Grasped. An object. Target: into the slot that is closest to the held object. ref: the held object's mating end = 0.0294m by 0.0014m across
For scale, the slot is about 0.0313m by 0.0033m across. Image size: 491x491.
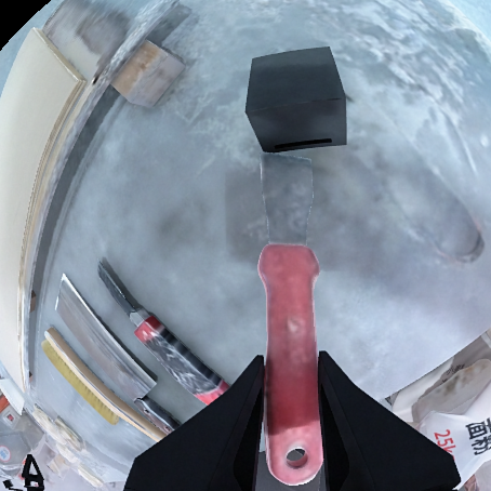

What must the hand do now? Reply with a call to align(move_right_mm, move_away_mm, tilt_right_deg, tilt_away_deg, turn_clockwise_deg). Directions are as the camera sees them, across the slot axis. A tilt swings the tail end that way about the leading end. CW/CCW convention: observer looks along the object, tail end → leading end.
align(9.5, -6.0, -1, -3, -26)

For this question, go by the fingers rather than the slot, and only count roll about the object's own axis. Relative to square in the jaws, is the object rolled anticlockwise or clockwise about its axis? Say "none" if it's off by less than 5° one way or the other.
clockwise

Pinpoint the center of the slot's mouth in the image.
(302, 143)

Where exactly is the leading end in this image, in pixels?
(285, 154)

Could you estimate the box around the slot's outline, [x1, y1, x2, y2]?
[274, 138, 331, 148]

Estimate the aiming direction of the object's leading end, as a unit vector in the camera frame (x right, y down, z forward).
[-0.03, -0.99, 0.15]

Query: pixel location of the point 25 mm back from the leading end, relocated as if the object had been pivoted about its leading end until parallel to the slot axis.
(286, 191)

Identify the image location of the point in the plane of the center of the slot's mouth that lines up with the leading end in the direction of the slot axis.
(285, 150)
